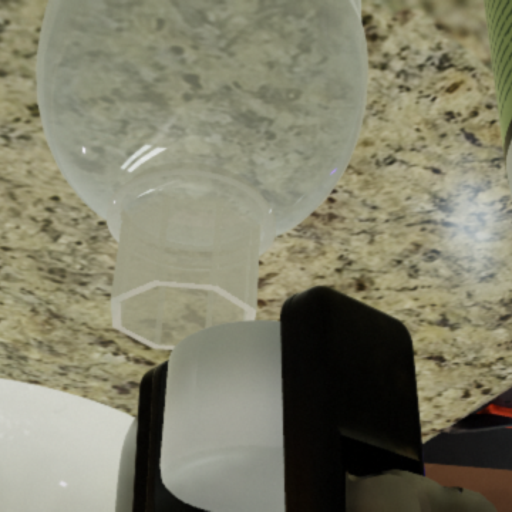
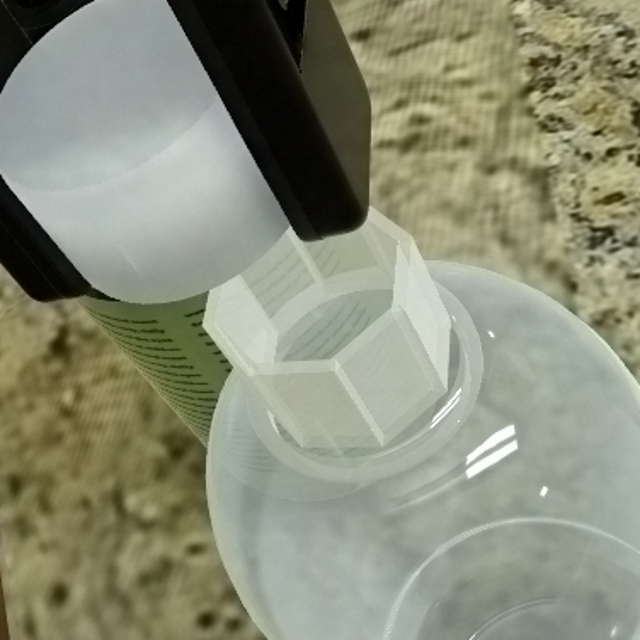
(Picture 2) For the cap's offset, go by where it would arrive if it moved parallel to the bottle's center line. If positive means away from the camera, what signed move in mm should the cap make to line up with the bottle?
-12.3 mm

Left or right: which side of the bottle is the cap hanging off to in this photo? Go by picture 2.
left

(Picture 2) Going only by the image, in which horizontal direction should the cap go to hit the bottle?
Rightward

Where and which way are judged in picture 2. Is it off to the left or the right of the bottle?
left
